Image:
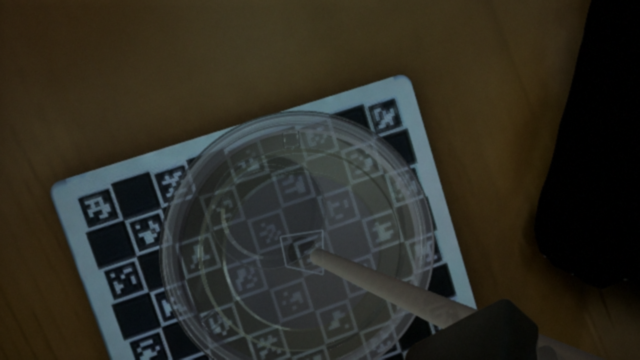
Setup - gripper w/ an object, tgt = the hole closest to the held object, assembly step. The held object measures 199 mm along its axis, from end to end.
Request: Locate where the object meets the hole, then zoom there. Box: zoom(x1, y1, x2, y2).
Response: zoom(260, 190, 360, 290)
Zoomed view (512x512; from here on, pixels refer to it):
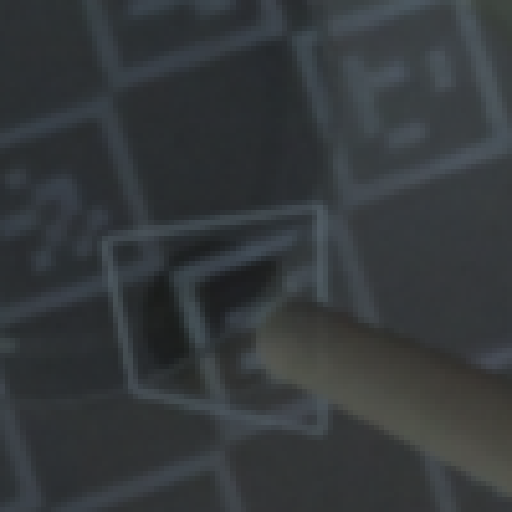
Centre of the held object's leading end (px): (297, 340)
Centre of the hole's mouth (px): (243, 316)
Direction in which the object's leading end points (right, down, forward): [-0.23, 0.01, 0.97]

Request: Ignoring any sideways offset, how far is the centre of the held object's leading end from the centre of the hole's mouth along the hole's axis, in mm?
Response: Can't tell exactly from nearly end-on: roughly 0 to 21 mm. A look from the side would settle it.
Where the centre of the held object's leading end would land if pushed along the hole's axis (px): (292, 334)
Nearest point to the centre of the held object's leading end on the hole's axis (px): (248, 322)

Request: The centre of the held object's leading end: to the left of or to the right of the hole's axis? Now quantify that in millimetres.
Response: Right, 3.5 mm

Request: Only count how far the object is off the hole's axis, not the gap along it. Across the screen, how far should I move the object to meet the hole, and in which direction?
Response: 3.5 mm to the left

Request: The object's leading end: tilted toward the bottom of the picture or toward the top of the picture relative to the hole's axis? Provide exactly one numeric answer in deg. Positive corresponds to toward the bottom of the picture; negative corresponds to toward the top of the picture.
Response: 4

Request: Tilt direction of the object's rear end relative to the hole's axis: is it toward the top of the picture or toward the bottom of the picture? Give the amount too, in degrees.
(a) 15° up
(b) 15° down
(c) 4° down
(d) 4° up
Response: d

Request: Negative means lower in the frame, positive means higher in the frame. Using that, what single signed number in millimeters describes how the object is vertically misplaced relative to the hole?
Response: -1.3 mm

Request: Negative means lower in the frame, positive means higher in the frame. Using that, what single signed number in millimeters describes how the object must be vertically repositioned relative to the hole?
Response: +1.3 mm

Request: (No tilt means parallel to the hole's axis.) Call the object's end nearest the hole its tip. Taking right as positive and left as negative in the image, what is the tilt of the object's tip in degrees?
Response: -4°

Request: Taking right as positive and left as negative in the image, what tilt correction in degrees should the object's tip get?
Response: 4°
